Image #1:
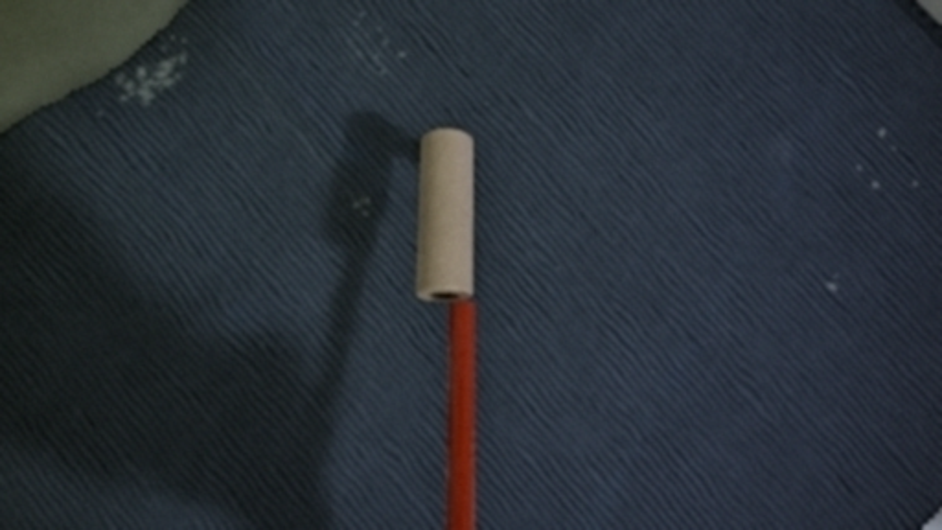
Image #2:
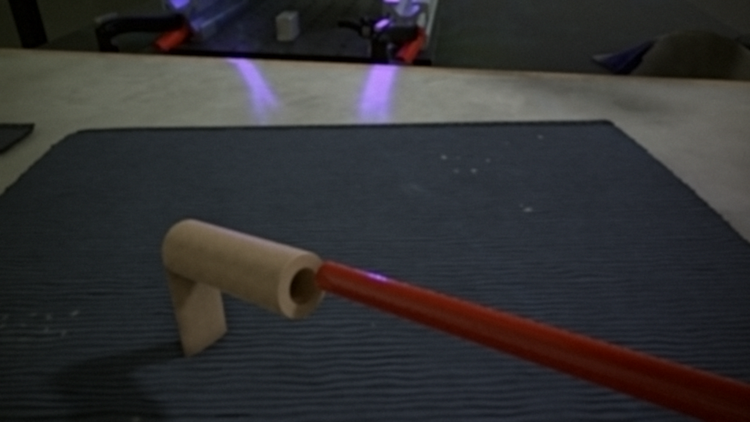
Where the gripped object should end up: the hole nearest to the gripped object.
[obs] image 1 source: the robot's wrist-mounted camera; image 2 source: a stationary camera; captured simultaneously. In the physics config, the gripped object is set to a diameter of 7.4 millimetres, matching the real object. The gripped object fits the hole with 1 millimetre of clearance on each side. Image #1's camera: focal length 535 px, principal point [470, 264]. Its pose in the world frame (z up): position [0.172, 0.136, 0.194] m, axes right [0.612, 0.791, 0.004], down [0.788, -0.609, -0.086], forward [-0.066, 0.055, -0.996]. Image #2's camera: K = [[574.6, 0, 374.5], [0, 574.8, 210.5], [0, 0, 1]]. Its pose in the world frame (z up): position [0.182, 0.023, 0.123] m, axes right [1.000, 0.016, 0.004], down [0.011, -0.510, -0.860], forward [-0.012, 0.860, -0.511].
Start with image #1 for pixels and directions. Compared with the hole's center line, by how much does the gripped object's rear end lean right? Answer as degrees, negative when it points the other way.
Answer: 0
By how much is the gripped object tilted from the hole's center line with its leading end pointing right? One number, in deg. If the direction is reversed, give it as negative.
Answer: 0
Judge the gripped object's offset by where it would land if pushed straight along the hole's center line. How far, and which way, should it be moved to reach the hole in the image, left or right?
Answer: 5.2 mm left
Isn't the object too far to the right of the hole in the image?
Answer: Yes
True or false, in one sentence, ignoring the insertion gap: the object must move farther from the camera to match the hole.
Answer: True, it must move farther from the camera.
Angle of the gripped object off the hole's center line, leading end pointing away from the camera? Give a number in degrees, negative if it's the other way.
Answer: -1
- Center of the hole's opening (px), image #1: [444, 295]
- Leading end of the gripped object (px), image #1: [461, 303]
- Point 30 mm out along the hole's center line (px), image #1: [442, 400]
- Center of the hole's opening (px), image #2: [303, 286]
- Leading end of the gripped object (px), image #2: [325, 276]
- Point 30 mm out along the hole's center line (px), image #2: [401, 319]
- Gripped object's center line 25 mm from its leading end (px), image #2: [407, 302]
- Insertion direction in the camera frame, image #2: [-0.76, -0.15, 0.63]
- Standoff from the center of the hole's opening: 2.6 mm
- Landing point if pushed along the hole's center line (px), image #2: [318, 273]
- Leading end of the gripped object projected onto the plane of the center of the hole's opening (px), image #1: [462, 295]
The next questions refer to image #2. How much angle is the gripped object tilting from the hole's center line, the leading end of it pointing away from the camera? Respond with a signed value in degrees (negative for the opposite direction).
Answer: 0
